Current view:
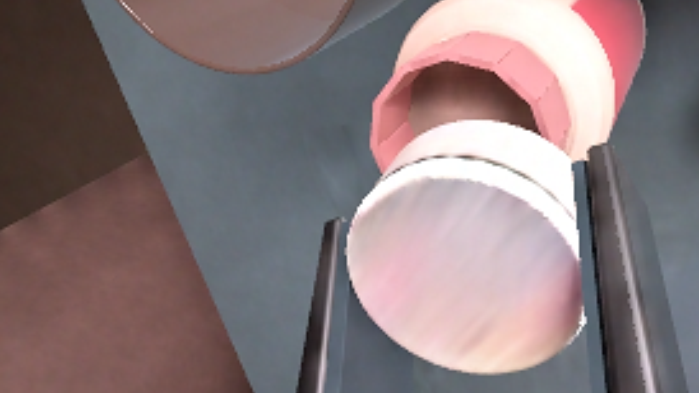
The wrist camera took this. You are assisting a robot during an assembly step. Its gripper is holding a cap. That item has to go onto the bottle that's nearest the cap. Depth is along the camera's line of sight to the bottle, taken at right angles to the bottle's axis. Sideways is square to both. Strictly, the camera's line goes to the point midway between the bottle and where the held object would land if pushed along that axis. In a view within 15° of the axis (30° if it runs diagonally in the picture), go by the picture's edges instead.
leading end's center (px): (488, 221)
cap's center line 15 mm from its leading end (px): (469, 268)
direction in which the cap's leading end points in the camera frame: [0.23, -0.52, 0.82]
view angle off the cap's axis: 34.1 degrees
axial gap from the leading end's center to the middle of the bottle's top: 3.0 mm
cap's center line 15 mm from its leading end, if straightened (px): (461, 262)
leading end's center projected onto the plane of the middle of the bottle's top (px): (493, 214)
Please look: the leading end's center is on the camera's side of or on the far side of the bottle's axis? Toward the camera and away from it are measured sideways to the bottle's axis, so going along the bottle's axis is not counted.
far side
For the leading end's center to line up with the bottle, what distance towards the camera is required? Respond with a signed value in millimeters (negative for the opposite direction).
6.6
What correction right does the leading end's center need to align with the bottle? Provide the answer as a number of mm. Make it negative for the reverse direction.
-12.4
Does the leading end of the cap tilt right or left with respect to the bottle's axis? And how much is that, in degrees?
left, 6.0 degrees
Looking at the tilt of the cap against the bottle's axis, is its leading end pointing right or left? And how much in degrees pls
left, 6.0 degrees
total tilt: 6.0 degrees
